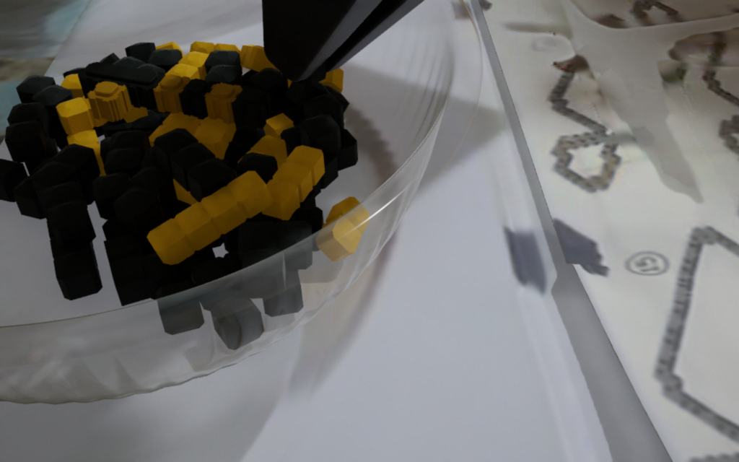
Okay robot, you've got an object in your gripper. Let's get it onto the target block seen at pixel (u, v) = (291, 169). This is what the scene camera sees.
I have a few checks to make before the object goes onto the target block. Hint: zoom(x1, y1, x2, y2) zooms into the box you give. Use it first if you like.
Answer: zoom(190, 10, 400, 220)
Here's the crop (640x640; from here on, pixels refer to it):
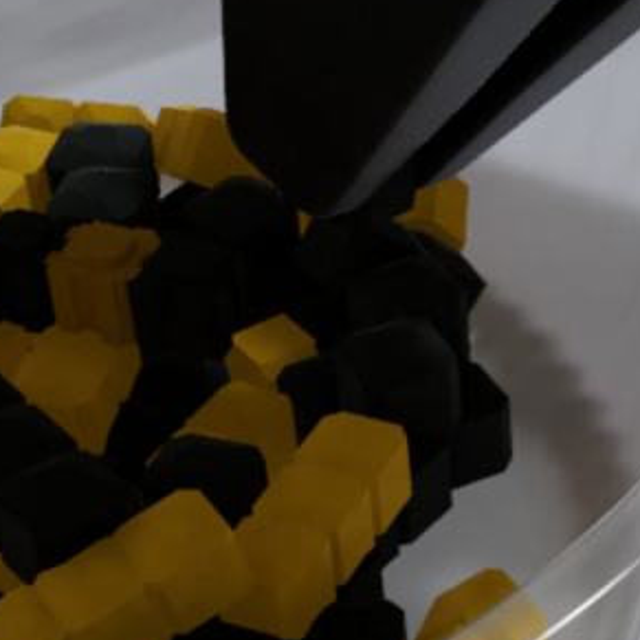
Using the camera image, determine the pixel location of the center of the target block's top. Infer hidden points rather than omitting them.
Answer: [310, 486]
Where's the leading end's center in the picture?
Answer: [346, 201]
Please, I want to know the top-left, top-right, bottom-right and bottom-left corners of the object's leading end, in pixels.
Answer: [266, 197], [333, 171], [423, 204], [359, 232]
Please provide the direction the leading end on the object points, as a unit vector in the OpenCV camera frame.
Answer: [-0.14, 0.85, 0.51]
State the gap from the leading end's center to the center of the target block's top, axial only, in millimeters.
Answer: 19 mm
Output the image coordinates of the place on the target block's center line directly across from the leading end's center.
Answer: [284, 279]
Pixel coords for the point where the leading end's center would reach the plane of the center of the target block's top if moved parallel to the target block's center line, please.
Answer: [366, 405]
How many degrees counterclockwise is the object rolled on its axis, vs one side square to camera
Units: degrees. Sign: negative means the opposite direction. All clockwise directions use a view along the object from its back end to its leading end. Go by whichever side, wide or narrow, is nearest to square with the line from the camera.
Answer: -33.3
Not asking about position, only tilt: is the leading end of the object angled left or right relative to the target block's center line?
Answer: left
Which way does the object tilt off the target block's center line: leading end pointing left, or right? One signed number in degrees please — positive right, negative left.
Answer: -11.2
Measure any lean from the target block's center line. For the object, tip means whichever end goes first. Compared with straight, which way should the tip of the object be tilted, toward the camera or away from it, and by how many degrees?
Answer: Away from the camera, 10.1°
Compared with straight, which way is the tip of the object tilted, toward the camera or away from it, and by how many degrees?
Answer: Toward the camera, 10.1°
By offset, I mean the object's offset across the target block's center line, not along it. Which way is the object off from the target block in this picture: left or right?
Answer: right
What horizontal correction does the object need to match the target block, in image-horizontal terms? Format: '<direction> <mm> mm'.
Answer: left 5 mm
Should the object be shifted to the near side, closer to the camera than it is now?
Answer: Yes
